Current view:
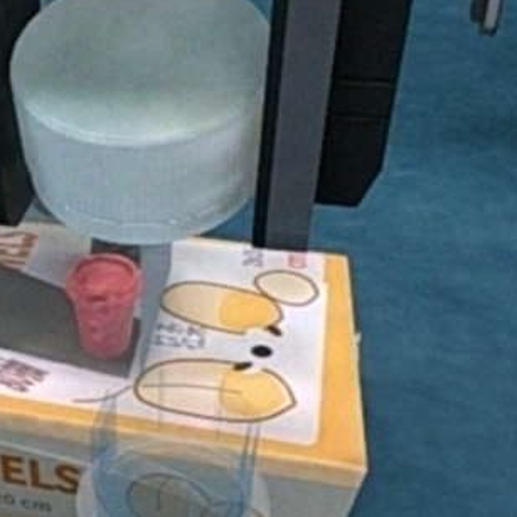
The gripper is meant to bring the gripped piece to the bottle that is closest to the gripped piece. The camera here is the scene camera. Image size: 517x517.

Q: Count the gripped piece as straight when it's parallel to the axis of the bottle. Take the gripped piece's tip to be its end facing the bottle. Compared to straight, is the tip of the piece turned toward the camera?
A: No
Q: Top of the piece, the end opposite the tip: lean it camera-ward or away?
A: Away
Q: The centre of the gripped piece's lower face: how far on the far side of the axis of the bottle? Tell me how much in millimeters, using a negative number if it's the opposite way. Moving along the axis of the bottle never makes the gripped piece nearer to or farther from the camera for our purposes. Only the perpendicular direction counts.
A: 9.7
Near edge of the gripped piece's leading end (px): (145, 246)
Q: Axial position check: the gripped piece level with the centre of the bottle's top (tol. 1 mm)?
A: No
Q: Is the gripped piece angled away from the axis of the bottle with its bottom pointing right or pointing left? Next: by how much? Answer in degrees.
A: 3° right
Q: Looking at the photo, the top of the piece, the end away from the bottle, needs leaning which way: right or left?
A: right
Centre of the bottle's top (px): (176, 422)
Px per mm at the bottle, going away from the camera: 4.6
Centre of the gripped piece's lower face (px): (147, 158)
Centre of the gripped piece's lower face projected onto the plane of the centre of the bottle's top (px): (144, 378)
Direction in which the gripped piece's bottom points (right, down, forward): [0.09, 0.52, 0.85]
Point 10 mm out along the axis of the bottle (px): (178, 371)
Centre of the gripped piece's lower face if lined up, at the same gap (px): (186, 198)
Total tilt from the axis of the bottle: 14°
